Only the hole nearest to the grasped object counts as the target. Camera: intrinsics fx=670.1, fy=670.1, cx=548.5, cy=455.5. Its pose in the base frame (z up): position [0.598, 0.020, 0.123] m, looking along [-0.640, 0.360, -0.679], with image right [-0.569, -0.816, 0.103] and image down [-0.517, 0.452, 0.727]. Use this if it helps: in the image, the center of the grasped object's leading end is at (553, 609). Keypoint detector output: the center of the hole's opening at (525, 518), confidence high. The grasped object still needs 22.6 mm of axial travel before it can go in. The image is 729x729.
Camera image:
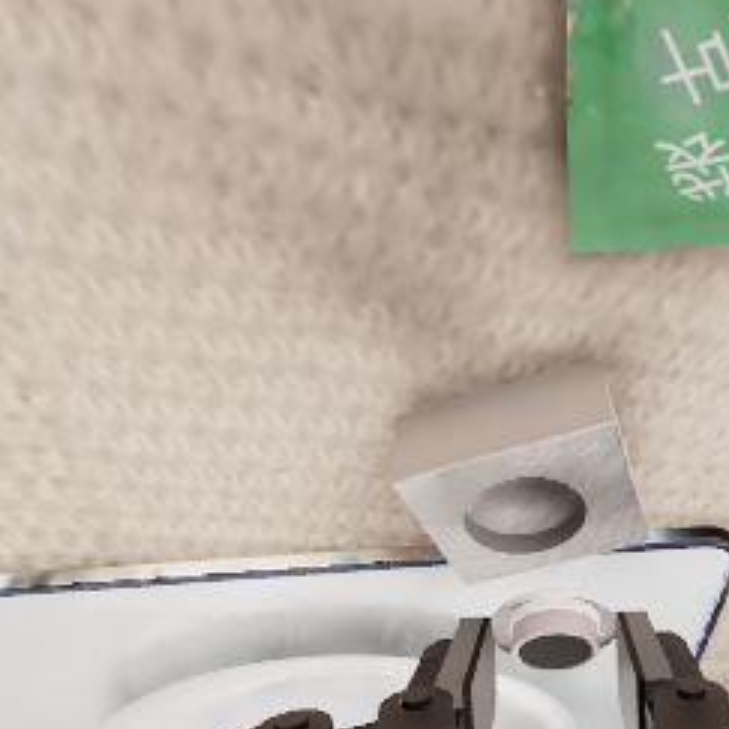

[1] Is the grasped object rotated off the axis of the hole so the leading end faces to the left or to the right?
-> Right

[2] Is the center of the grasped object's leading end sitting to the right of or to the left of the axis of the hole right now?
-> Right

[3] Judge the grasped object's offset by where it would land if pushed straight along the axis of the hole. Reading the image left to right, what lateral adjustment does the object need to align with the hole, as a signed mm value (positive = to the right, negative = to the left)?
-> -4.2 mm

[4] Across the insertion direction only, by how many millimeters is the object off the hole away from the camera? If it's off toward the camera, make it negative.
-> +5.7 mm

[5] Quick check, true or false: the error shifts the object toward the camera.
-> False

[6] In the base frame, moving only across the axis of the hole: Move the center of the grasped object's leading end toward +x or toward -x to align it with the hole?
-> +x

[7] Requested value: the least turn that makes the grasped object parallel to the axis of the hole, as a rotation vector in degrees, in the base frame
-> [3, -2, 0]

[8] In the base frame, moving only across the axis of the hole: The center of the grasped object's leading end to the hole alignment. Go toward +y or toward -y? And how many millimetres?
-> 0.6 mm +y
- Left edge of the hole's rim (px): (463, 525)
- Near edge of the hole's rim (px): (520, 478)
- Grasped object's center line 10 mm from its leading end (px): (555, 649)
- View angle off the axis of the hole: 52.3°
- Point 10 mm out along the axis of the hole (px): (528, 551)
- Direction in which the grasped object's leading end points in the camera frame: [-0.04, -0.73, 0.68]
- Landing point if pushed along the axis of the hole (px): (543, 530)
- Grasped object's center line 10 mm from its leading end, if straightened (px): (558, 649)
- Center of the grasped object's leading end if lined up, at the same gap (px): (533, 598)
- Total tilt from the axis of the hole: 3.7°
